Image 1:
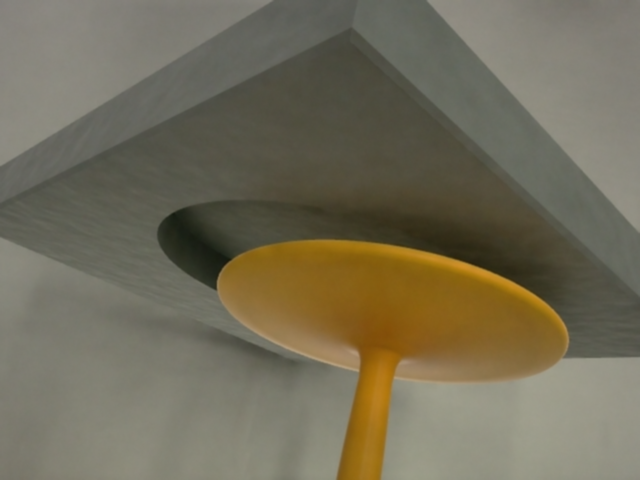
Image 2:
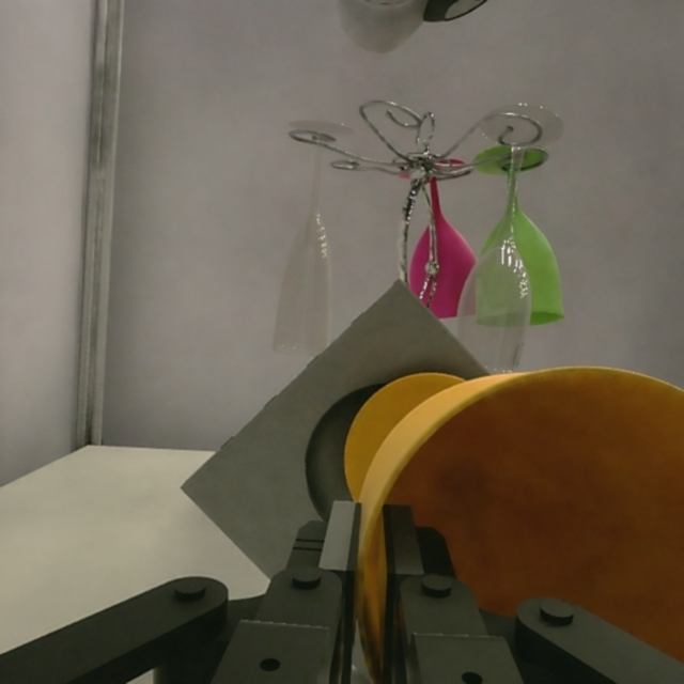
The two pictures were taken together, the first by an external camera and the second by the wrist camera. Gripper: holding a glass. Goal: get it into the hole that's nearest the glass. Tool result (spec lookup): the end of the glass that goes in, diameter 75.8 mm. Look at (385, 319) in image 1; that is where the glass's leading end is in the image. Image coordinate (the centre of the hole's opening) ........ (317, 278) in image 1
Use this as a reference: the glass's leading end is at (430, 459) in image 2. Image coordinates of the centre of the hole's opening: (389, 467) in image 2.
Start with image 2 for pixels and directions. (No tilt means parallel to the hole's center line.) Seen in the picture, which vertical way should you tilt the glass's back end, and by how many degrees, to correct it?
Down, 3°
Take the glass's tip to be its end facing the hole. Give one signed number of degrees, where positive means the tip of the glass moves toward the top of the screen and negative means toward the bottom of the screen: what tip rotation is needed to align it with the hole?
3
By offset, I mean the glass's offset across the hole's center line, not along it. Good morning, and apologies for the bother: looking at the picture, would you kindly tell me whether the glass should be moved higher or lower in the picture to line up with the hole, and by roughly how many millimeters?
Lower, by 5.3 mm
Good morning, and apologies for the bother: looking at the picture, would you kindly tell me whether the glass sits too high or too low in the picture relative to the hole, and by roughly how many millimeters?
Too high, by 5.3 mm
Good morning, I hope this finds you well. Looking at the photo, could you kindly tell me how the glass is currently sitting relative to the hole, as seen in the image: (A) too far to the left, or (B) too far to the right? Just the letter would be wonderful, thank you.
B
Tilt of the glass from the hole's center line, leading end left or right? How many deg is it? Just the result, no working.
0 degrees
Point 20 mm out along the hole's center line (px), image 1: (299, 360)
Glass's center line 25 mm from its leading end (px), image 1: (366, 433)
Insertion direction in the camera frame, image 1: [0.20, -0.90, 0.39]
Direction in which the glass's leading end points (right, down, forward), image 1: [0.20, -0.88, 0.44]
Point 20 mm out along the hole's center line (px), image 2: (394, 477)
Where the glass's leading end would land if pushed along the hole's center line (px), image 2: (427, 455)
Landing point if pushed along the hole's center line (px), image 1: (391, 284)
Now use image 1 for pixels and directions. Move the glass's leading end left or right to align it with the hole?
Left
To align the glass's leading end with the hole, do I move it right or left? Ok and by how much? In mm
Left, 17.2 mm
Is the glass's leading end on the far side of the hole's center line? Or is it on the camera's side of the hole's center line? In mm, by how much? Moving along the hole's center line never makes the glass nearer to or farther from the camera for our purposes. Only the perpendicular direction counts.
Camera's side, 5.7 mm
